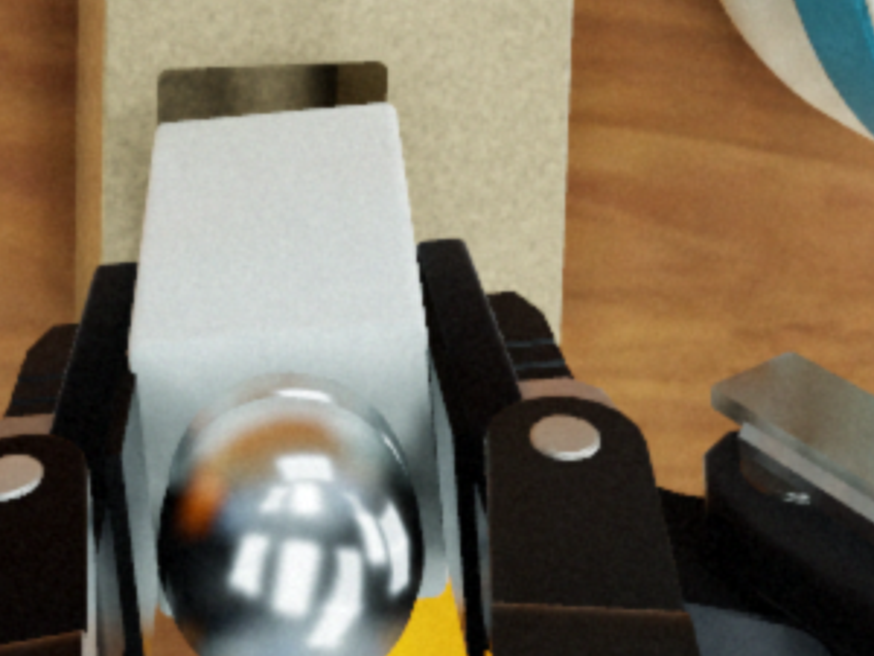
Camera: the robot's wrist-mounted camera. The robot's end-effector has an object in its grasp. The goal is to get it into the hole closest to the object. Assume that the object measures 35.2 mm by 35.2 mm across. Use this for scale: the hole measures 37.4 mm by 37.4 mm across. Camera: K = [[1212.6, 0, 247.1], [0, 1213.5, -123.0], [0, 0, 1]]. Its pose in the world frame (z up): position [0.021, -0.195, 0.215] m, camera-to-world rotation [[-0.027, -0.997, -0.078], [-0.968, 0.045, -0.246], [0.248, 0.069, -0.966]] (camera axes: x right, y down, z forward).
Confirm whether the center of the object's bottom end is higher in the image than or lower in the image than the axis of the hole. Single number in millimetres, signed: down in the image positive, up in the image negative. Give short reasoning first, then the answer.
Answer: Leading end at [285, 226], hole at [273, 182]
Gap along the axis ≈ 12.4 mm
Pushed straight in, it lands at [263, 199]
Its miss has a component of 16.1 px down in the image
Scale that way ≈ 6.23 px/mm
Offset = 16.1 / 6.23 = 2.6 mm
=> 2.6
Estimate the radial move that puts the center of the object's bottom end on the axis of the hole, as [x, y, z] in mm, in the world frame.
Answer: [2.5, -1.6, 0.0]
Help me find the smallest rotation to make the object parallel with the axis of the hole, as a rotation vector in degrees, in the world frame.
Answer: [16, 2, 0]
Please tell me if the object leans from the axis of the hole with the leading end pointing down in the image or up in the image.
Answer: up
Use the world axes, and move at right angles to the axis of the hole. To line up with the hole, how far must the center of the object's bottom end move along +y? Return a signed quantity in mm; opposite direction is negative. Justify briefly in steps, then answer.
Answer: Move right ≈ 1.5 mm, along [-0.03, -1.00, 0.00]
Move down in the image ≈ -2.6 mm, along [-1.00, 0.03, 0.00]
y: 1.5 × -1.0 + -2.6 × 0.03 = -1.6 mm
=> -1.6
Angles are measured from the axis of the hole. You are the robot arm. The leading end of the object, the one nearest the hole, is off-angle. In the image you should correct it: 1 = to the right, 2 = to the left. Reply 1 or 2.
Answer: 2
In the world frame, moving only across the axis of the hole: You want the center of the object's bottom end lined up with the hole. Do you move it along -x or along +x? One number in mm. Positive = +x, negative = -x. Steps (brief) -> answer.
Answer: Move right ≈ 1.5 mm, along [-0.03, -1.00, 0.00]
Move down in the image ≈ -2.6 mm, along [-1.00, 0.03, 0.00]
x: 1.5 × -0.03 + -2.6 × -1.0 = 2.6 mm
=> 2.6
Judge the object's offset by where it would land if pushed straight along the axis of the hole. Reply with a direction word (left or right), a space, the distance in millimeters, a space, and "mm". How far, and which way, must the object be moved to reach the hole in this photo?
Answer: right 1.5 mm
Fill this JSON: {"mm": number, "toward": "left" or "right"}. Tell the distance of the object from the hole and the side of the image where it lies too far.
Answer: {"mm": 1.5, "toward": "left"}
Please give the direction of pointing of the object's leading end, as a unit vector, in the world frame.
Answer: [0.03, -0.27, -0.96]
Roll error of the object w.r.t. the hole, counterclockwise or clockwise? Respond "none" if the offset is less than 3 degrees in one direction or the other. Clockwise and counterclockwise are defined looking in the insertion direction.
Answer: counterclockwise
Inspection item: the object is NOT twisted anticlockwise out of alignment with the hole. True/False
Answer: False
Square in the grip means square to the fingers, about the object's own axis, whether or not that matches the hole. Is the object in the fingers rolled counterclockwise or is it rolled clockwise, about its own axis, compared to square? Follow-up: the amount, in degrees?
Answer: counterclockwise, 1 degree
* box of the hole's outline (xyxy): [154, 60, 388, 308]
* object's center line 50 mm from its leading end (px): [288, 412]
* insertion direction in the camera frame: [-0.25, -0.07, 0.97]
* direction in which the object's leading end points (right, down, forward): [0.03, -0.11, 0.99]
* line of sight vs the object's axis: 22 degrees
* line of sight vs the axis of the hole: 24 degrees
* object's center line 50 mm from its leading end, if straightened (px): [415, 388]
